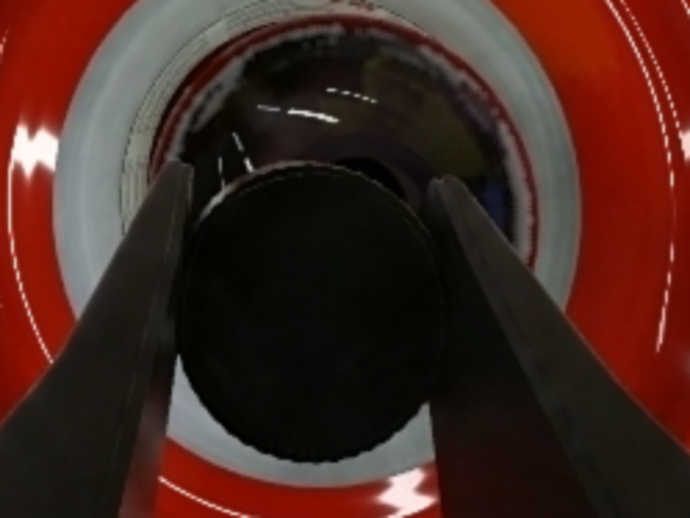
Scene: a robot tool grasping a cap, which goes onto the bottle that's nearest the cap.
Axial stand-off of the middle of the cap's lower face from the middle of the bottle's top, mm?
Hard to tell when looking along the axis: about 0 to 12 mm. A side view would help.

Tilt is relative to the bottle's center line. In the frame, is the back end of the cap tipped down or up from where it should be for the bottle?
up

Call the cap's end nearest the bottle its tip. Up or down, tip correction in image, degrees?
Up 2°
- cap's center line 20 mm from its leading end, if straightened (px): (305, 314)
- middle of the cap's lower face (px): (299, 284)
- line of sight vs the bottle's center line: 7°
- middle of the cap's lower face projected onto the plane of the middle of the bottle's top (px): (298, 280)

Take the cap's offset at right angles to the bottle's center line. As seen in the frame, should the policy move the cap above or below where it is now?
Above
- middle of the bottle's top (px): (361, 230)
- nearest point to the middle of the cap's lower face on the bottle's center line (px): (363, 233)

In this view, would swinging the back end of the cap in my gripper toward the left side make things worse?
No

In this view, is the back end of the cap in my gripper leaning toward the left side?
No
